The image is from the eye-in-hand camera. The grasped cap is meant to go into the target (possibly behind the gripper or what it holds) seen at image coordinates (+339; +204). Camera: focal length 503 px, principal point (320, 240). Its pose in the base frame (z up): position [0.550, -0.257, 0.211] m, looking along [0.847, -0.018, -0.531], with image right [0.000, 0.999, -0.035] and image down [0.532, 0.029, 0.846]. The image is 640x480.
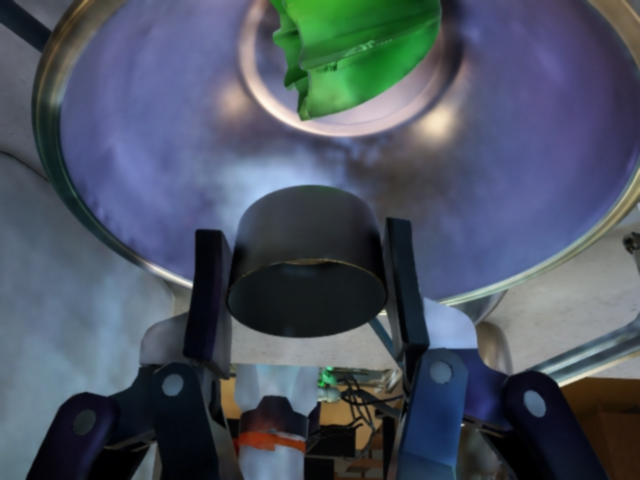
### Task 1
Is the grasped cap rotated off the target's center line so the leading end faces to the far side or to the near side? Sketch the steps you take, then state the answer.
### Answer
If it were straight, the grasped cap would be seen about 57° from end-on
It's seen about 52° from end-on
Its back end leans 57 - 52 = 5° to the near side, so its leading end points to the far side
Answer: Far side
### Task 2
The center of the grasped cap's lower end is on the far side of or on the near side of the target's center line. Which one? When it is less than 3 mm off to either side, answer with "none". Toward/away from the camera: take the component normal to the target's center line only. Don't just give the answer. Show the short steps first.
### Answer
Leading end at (308, 228), target at (339, 204)
Gap along the axis ≈ 21.8 mm
Pushed straight in, it lands at (311, 171)
Its miss has a component of 31.3 px to the near side
Scale that way ≈ 1.84 px/mm
Offset = 31.3 / 1.84 = 17.0 mm
Answer: Near side
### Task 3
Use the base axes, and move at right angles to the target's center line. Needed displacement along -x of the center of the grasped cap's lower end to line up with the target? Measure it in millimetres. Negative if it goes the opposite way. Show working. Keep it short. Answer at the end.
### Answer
Move right ≈ 10.0 mm, along [0.01, 1.00, 0.00]
Move to the far side ≈ 17.1 mm, along [1.00, -0.01, 0.00]
x: 10.0 × 0.01 + 17.1 × 1.0 = 17.2 mm
Answer: -17.2
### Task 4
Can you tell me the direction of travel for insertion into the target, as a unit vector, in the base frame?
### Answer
[0.00, 0.00, -1.00]
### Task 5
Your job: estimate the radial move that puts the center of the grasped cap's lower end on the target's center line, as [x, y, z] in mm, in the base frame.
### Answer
[17.2, 9.8, 0.0]
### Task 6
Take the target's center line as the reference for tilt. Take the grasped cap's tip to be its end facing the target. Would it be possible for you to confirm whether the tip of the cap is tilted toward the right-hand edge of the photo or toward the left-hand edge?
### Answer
It is tilted toward the left-hand edge.
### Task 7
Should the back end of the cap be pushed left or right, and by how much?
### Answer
Left, 4°
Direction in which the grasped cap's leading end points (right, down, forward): [-0.04, -0.80, 0.60]
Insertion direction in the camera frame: [0.03, -0.85, 0.53]
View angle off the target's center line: 54°
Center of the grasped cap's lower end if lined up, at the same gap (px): (338, 257)
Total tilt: 6°
